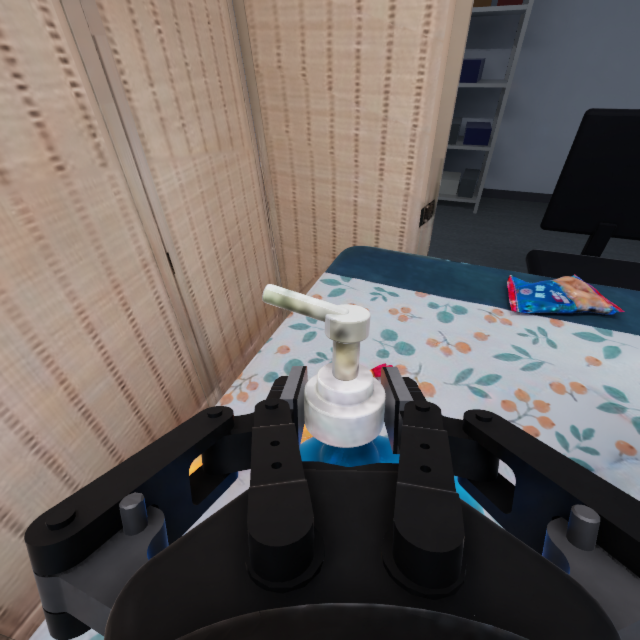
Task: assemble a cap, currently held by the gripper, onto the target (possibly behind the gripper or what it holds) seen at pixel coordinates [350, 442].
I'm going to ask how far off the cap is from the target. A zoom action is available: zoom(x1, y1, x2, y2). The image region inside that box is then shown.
zoom(280, 320, 430, 470)
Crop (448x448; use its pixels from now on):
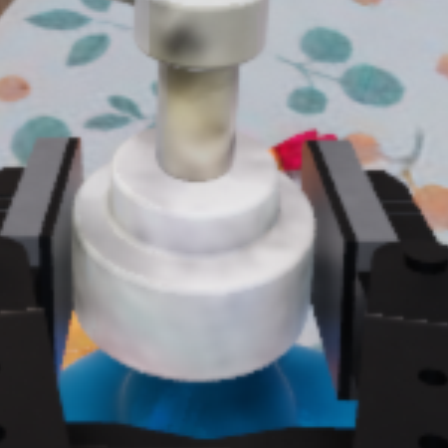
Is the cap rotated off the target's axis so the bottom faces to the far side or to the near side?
Near side
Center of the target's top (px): (210, 366)
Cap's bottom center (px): (189, 296)
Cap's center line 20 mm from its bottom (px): (194, 186)
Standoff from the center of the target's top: 18.6 mm
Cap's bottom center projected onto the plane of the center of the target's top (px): (186, 365)
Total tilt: 14°
